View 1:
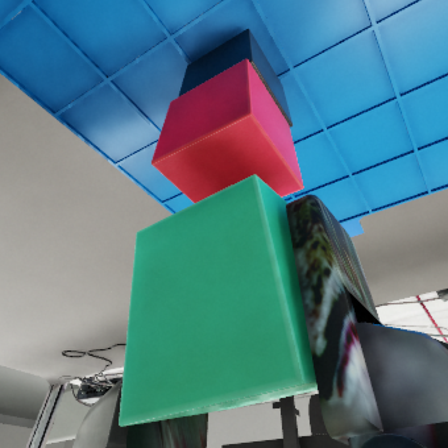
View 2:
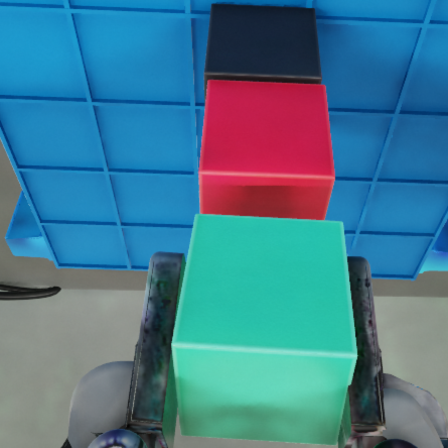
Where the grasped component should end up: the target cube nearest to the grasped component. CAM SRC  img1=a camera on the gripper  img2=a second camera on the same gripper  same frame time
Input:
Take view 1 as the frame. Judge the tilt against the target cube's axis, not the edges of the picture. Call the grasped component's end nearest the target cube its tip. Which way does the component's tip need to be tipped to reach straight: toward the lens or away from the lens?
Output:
Away from the lens, by 8°.

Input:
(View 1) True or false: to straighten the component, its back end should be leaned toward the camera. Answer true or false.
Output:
true

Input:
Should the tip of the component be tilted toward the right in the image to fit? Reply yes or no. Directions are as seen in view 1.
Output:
yes

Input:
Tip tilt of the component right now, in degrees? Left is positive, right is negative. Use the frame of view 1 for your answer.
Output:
+8°

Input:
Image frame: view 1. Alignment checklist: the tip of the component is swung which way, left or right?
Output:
left

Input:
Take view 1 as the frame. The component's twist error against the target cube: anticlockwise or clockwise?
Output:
The twist error is anticlockwise.

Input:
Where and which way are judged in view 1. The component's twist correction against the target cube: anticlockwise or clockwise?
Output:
The twist correction is clockwise.

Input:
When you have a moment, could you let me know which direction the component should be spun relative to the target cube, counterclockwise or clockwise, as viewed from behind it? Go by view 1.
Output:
Clockwise

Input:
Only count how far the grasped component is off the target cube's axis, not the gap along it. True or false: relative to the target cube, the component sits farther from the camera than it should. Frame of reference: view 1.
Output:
True

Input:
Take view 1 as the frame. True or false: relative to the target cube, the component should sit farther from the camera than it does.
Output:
False
